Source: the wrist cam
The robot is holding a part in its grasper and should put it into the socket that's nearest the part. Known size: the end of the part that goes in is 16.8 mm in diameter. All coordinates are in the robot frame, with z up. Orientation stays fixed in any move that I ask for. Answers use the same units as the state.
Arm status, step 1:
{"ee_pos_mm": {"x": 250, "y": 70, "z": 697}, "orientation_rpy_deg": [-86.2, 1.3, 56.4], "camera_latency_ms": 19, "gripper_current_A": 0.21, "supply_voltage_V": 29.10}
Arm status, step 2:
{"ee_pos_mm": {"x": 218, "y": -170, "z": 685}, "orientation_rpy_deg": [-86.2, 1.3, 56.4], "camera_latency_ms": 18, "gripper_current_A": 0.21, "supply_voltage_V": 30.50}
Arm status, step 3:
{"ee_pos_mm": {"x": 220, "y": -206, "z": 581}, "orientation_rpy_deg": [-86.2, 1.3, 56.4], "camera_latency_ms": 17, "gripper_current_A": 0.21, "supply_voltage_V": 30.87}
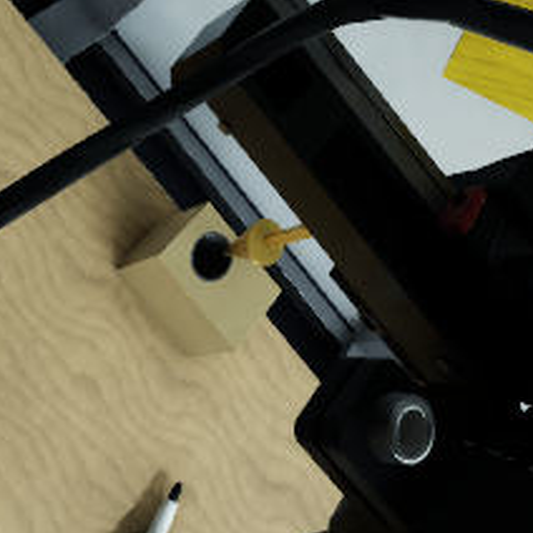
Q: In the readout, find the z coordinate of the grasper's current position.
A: 581 mm

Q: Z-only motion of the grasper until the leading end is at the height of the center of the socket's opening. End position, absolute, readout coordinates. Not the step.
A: {"x": 220, "y": -206, "z": 573}
